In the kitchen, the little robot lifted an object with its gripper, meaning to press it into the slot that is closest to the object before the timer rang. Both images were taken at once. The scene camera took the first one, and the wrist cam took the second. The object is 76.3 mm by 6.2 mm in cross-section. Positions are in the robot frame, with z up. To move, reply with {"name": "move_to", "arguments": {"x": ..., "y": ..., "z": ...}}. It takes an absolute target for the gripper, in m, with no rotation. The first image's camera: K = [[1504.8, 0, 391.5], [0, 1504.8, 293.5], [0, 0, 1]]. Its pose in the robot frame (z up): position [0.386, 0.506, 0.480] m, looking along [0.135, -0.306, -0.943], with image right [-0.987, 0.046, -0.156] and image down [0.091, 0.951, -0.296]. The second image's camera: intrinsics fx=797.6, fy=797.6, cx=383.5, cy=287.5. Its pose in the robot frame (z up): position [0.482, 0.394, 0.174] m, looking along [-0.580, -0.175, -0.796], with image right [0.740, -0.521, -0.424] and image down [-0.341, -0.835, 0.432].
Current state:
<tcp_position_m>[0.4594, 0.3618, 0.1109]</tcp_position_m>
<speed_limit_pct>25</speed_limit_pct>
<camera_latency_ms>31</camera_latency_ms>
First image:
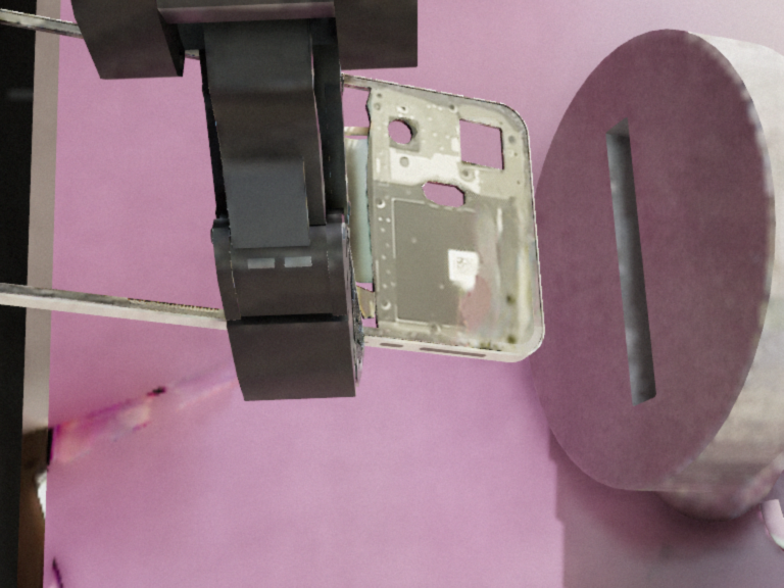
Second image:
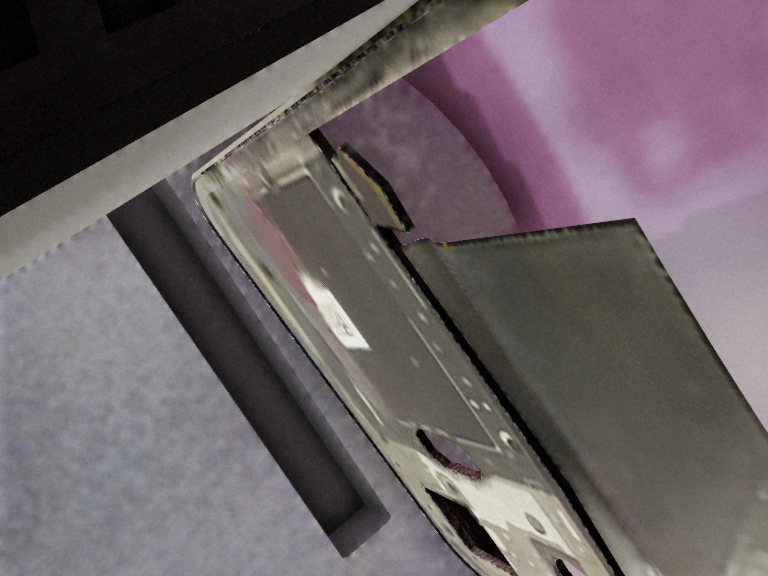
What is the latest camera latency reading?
31 ms

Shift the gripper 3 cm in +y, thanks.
{"name": "move_to", "arguments": {"x": 0.4594, "y": 0.3918, "z": 0.1109}}
